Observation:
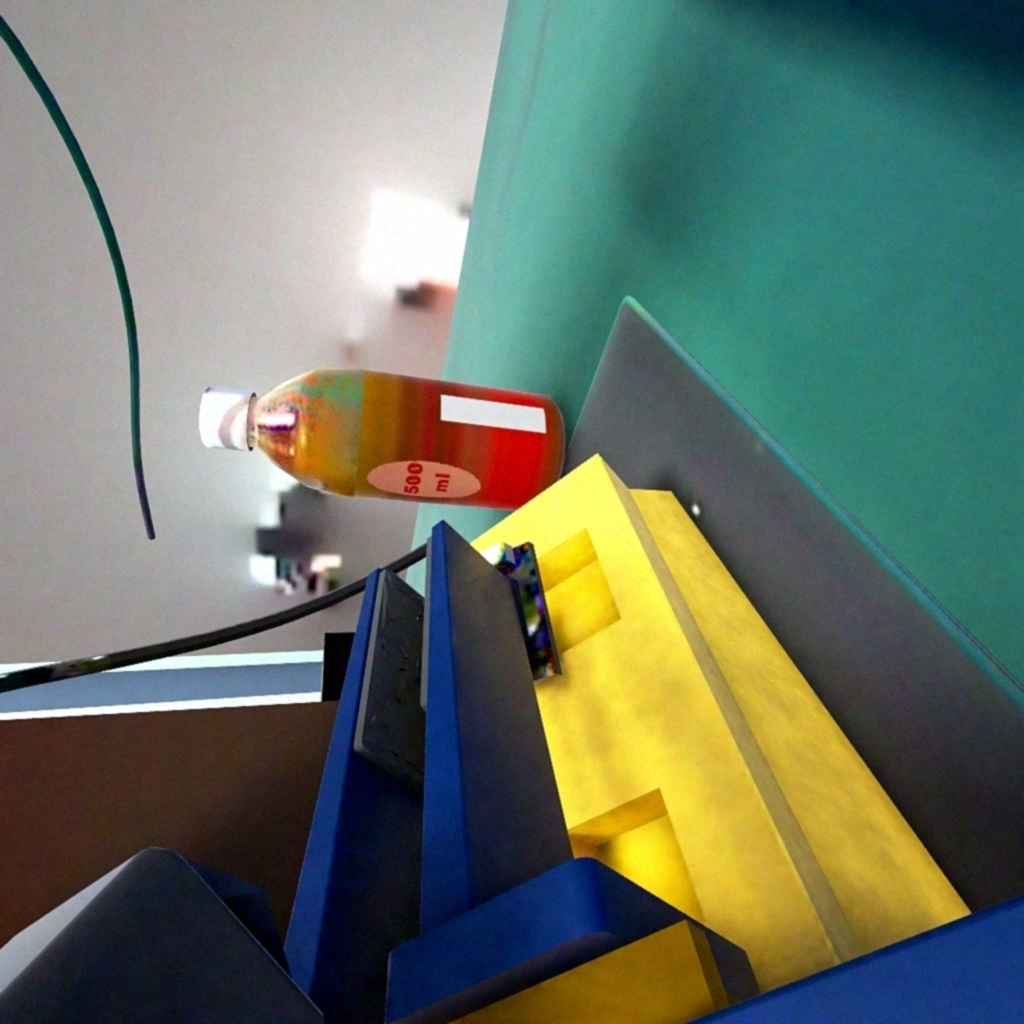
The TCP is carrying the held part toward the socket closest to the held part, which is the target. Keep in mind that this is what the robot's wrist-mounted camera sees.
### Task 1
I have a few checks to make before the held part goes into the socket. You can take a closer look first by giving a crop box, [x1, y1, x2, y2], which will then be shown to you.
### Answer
[300, 430, 720, 850]
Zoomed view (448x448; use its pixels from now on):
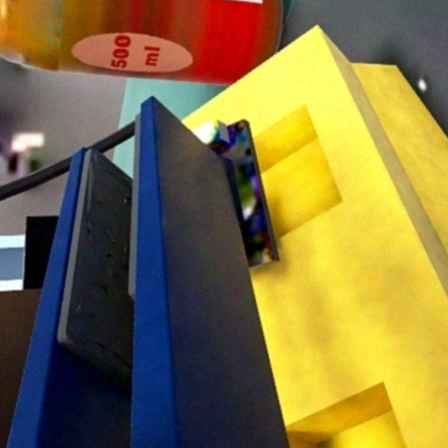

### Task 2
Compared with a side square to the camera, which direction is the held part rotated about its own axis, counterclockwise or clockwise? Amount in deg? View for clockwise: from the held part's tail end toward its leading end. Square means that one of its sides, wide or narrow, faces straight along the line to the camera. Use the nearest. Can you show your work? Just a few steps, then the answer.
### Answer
Across its leading end, its midline runs from (192, 145) to (214, 281)
Square to the camera, that would run from (223, 142) to (181, 280)
So it's rolled about 32° counterclockwise
So: Counterclockwise, 32 degrees

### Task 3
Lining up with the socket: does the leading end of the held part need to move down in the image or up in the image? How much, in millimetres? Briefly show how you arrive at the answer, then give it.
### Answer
Leading end at (202, 209), socket at (268, 181)
Gap along the axis ≈ 17.7 mm
Pushed straight in, it lands at (242, 235)
Its miss has a component of 59.5 px down in the image
Scale that way ≈ 3.48 px/mm
Offset = 59.5 / 3.48 = 17.1 mm
So: Up, 17.1 mm

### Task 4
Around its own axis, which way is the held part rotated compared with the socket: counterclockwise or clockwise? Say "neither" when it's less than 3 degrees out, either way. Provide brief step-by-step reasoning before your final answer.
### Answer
Across its leading end, its midline runs from (192, 145) to (214, 281)
Matched to the socket, that would run from (182, 150) to (225, 276)
So it's rolled about 11° clockwise
So: Clockwise

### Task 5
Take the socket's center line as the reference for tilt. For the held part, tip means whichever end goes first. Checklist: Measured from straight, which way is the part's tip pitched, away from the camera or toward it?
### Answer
The tip is pitched 17° away from the camera.

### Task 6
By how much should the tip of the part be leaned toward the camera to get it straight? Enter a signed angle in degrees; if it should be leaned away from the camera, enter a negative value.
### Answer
17°

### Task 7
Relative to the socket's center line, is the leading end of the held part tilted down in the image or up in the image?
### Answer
Up

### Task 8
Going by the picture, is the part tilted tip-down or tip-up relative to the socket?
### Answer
tip-up

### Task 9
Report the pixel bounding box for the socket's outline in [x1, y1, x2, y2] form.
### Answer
[210, 102, 342, 268]

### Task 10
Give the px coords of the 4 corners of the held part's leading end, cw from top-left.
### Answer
(139, 167), (249, 121), (279, 261), (155, 299)

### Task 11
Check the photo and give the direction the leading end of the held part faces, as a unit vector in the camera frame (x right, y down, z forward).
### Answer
[0.51, 0.33, 0.79]
